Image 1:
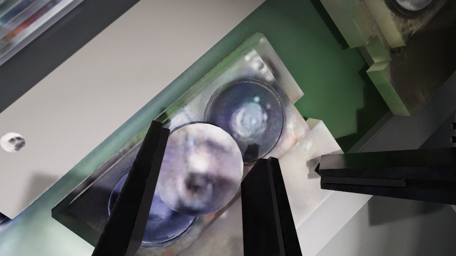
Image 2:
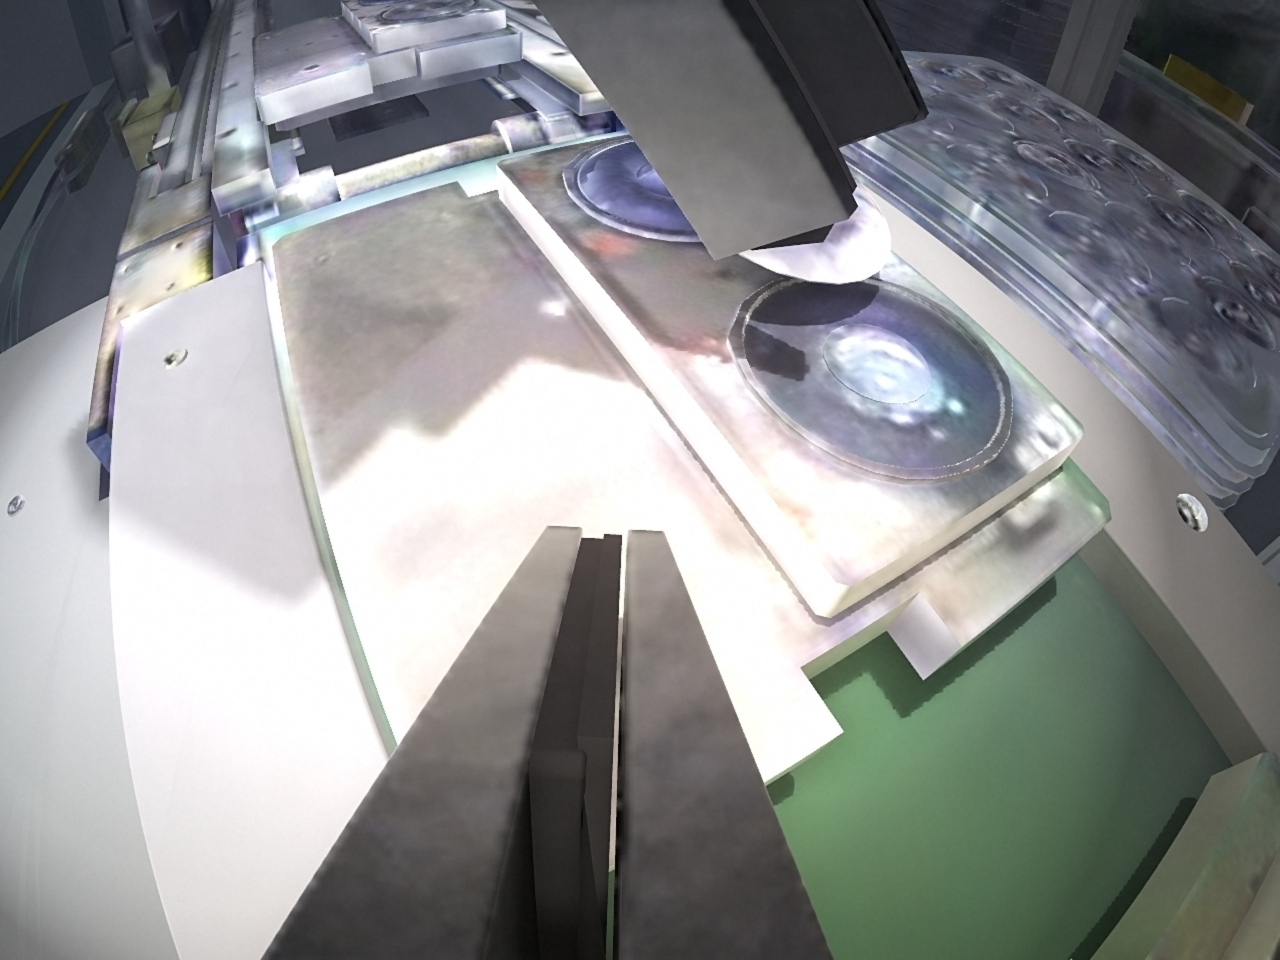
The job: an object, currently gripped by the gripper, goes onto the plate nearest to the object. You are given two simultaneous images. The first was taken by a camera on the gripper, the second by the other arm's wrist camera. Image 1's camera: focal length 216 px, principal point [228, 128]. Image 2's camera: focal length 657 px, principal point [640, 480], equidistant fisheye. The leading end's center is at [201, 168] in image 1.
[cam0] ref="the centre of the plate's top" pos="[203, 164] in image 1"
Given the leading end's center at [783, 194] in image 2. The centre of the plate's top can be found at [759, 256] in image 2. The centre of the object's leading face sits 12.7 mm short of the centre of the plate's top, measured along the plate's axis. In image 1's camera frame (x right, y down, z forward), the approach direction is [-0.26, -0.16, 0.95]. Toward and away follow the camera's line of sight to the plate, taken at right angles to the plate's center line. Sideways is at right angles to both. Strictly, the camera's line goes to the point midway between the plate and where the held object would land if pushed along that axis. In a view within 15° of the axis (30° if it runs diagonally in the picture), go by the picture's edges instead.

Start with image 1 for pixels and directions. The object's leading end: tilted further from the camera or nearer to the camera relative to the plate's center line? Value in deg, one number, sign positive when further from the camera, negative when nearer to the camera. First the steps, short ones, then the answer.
Leading end at [201, 168]
10 mm back along its center line: [207, 171]
If it were straight, that would be at [204, 176]
The difference has a component of 3.3 px nearer to the camera
At about 2.08 px/mm, that's 3.3 / 2.08 = 1.6 mm
Its tail end leans asin(1.6 / 10) = 9° that way, so its leading end points further from the camera
So: 9
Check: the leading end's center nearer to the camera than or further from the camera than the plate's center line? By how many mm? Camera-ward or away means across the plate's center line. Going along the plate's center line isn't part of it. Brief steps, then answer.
Image 1: leading end at [201, 168], plate at [203, 164]
Image 2: leading end at [783, 194], plate at [759, 256]
Let g be the gap along the axis, d the offset away from image 1's camera, and s the offset to the right in image 1
s ≈ -1.9 mm
In image 1 it looks 1.4 mm out along the axis: 0.35 g + 0.94 d + 0.02 s = 1.4
In image 2 it looks 12.4 mm out along the axis: 0.84 g - 0.22 d - 0.49 s = 12.4
Solving: g = 12.8 mm, d = -3.2 mm
So: Nearer, 3.2 mm
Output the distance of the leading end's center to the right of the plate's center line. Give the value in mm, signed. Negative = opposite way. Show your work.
Leading end at [201, 168], plate at [203, 164]
Gap along the axis ≈ 12.7 mm
Pushed straight on, it lands at [198, 161]
Its miss has a component of 3.6 px to the left
Scale that way ≈ 1.85 px/mm
Offset = 3.6 / 1.85 = 1.9 mm
So: -1.9
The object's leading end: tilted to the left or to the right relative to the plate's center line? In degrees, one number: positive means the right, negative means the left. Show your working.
Leading end at [201, 168]
10 mm back along its center line: [207, 171]
If it were straight, that would be at [204, 176]
The difference has a component of 4.4 px to the right
At about 2.28 px/mm, that's 4.4 / 2.28 = 1.9 mm
Its tail end leans asin(1.9 / 10) = 11° that way, so its leading end points to the left
So: -11
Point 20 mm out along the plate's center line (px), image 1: [210, 178]
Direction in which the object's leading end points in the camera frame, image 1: [-0.37, 0.07, 0.93]
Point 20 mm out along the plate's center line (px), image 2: [776, 164]
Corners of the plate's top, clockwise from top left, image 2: [492, 158], [714, 119], [1092, 428], [844, 590]
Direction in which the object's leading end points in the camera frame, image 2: [-0.23, 0.44, 0.87]
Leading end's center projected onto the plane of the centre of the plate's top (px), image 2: [771, 250]
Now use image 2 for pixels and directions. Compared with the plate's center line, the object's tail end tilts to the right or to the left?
Right
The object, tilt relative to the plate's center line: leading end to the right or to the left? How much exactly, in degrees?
Left, 13 degrees
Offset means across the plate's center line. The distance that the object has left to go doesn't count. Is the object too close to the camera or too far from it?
Too far
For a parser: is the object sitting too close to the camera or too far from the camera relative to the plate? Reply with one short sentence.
It is too far from the camera.
